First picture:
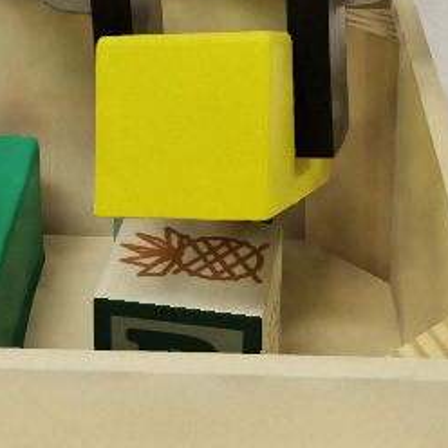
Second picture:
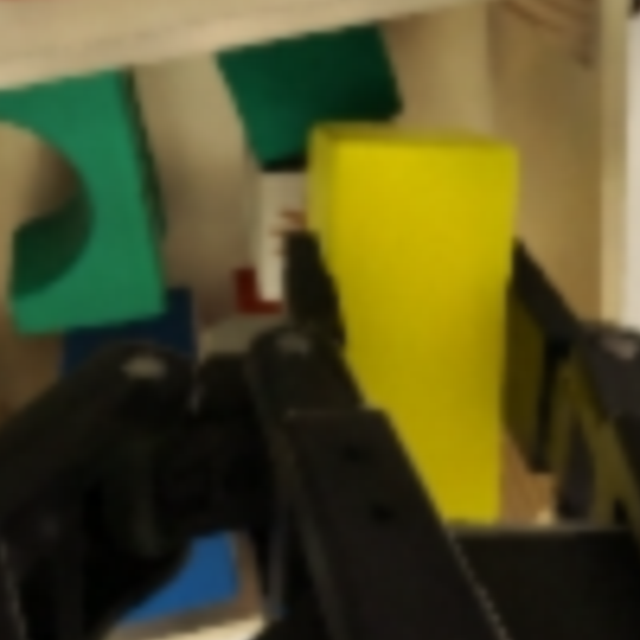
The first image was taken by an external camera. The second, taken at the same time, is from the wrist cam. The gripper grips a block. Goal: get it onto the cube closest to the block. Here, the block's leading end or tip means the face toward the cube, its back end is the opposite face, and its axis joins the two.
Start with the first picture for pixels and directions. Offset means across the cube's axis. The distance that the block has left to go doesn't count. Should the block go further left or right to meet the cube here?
left
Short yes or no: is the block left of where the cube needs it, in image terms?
No
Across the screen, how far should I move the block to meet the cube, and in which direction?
6 mm to the left
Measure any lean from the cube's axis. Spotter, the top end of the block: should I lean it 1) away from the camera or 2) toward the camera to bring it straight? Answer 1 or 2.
2
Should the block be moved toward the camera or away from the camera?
away from the camera
